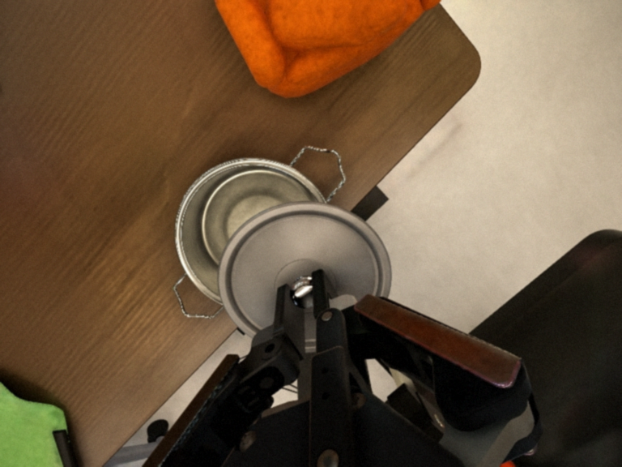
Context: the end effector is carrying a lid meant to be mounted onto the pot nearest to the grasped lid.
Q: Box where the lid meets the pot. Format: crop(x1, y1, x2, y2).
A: crop(130, 60, 510, 440)
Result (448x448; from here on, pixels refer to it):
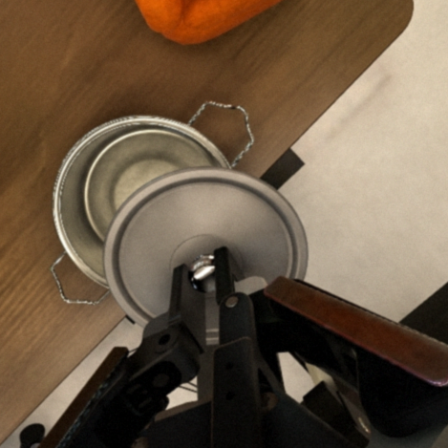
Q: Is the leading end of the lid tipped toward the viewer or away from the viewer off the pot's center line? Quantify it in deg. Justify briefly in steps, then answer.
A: If it were straight, the lid would be seen about 22° from end-on
It's seen about 31° from end-on
Its rear end leans 31 - 22 = 9° away from the viewer, so its leading end points toward the viewer
So: 9° toward
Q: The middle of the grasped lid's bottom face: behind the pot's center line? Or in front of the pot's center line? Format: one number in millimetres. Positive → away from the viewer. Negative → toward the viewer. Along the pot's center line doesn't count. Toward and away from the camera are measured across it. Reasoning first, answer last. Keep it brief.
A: Leading end at [204, 257], pot at [148, 212]
Gap along the axis ≈ 21.8 mm
Pushed straight on, it lands at [203, 242]
Its miss has a component of 23.6 px away from the viewer
Scale that way ≈ 1.79 px/mm
Offset = 23.6 / 1.79 = 13.2 mm
So: 13.2
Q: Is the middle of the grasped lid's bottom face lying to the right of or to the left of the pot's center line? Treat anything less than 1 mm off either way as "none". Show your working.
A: Leading end at [204, 257], pot at [148, 212]
Gap along the axis ≈ 21.8 mm
Pushed straight on, it lands at [203, 242]
Its miss has a component of 58.7 px to the right
Scale that way ≈ 1.88 px/mm
Offset = 58.7 / 1.88 = 31.2 mm
So: right
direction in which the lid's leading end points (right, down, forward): [-0.04, -0.39, 0.92]
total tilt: 9°
